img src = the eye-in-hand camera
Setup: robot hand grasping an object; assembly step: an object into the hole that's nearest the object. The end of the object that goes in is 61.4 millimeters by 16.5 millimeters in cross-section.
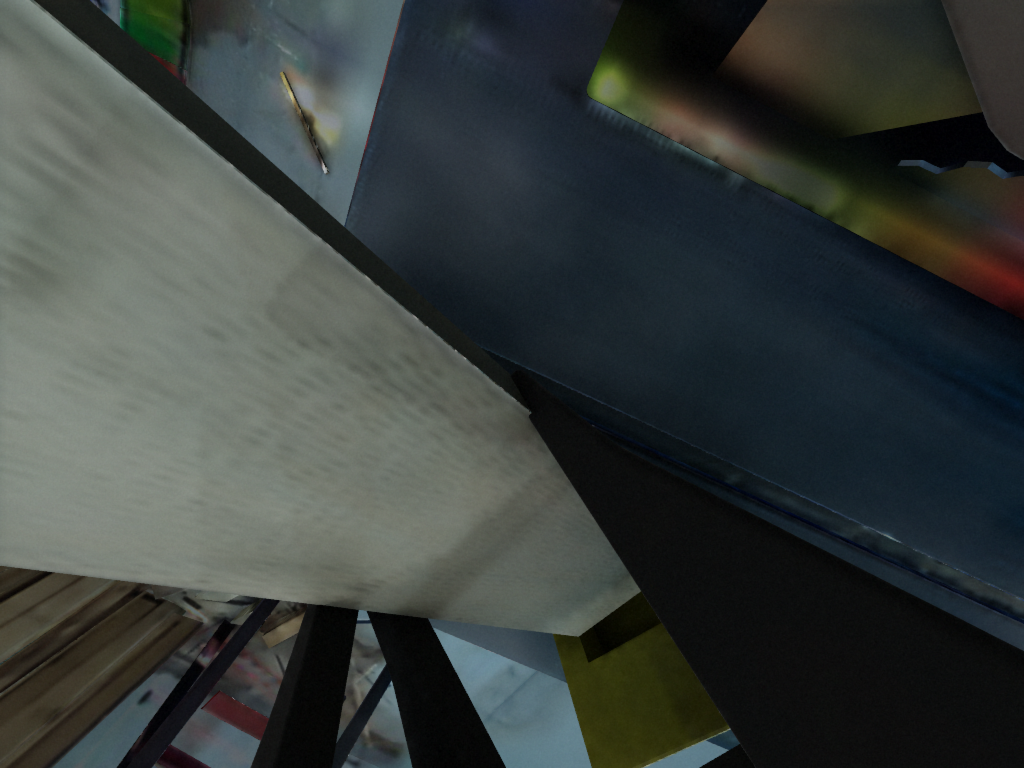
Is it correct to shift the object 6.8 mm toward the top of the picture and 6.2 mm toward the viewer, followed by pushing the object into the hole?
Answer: No. That move goes the wrong way. Twist the object 5° clockwise, as seen from its tail end. Move the object 6.8 mm toward the bottom of the picture and 6.2 mm toward the viewer. Then slide it straight in.
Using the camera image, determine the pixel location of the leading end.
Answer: (624, 574)
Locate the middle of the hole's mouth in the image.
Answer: (640, 600)
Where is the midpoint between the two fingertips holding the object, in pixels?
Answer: (435, 463)
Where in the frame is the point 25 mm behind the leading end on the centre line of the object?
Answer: (597, 562)
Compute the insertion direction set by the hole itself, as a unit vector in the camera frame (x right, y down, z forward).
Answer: [0.62, 0.54, 0.57]
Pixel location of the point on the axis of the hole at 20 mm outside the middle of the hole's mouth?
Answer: (619, 592)
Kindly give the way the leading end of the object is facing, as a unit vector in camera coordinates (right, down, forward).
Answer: [0.62, 0.53, 0.58]
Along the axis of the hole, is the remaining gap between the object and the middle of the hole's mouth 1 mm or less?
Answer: No
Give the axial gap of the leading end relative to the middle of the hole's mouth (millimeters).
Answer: 5.1
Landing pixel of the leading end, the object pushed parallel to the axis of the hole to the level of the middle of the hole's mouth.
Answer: (629, 576)
